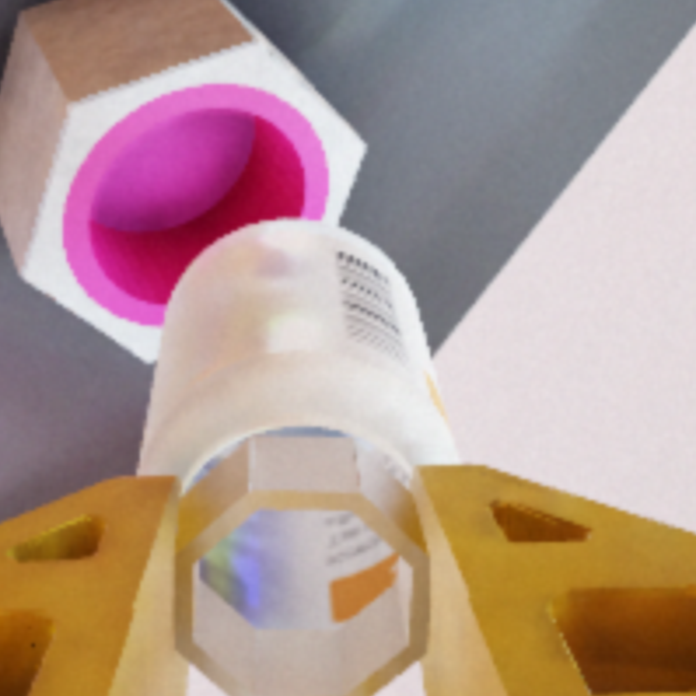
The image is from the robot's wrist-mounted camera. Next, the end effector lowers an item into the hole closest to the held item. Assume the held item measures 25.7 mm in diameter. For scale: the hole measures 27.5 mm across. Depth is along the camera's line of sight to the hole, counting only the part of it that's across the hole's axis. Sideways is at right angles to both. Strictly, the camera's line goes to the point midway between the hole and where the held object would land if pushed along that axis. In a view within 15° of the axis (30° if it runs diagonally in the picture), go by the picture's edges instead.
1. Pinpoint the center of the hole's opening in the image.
[200, 210]
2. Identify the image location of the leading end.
[291, 334]
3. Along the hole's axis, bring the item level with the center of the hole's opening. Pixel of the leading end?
[199, 192]
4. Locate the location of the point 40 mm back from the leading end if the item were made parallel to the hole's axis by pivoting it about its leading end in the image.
[494, 650]
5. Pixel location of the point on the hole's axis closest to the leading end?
[291, 354]
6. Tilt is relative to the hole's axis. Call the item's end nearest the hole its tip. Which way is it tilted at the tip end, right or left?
right
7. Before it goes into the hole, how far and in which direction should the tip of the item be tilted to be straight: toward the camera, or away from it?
21° toward the camera
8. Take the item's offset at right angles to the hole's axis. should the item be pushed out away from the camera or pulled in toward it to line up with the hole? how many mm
pushed out away from the camera, 2.4 mm
